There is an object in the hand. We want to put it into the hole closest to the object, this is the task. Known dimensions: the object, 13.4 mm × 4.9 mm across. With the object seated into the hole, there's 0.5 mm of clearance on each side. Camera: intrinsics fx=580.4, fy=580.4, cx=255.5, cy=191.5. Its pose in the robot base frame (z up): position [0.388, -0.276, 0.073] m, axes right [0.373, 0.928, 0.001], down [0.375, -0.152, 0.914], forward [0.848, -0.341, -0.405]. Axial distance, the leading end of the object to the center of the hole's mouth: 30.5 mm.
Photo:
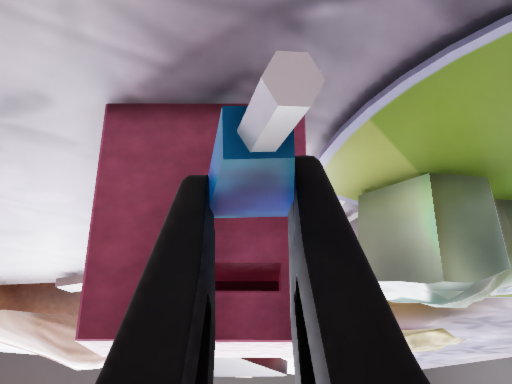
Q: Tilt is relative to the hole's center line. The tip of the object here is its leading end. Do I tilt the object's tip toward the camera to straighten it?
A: Yes.

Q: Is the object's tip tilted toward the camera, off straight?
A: No.

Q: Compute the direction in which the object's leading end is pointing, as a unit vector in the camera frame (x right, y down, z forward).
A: [-0.04, 0.17, 0.98]

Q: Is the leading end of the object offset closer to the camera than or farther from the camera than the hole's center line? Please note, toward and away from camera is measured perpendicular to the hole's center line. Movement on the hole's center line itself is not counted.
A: Farther

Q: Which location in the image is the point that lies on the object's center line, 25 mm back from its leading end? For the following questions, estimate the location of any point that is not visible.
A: (256, 167)

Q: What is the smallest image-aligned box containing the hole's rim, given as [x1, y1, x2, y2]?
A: [209, 262, 281, 290]

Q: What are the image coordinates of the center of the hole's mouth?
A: (245, 276)

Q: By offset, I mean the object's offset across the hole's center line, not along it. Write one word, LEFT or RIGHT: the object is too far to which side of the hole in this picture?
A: RIGHT

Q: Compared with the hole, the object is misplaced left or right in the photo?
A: Right

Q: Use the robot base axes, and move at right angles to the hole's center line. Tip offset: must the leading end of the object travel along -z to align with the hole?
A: No

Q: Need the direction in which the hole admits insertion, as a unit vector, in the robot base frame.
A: [0.93, -0.37, 0.00]

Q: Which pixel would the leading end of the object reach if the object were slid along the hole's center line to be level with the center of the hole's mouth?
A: (252, 260)

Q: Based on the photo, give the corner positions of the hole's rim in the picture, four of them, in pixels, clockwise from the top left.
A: (210, 262), (280, 262), (281, 290), (209, 290)

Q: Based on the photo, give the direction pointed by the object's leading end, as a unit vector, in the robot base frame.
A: [0.88, -0.40, -0.24]

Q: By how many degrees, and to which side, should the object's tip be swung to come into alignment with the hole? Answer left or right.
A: 2.0 degrees, right

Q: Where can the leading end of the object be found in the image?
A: (249, 202)

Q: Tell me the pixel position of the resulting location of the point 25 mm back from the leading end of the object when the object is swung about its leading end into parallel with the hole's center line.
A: (244, 118)

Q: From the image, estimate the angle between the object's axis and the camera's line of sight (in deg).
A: 9.2

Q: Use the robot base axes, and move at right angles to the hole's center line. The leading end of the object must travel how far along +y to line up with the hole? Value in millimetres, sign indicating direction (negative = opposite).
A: -1

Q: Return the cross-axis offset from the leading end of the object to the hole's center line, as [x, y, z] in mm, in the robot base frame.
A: [-0.5, -1.3, 3.3]

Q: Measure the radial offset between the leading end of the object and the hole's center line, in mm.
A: 4
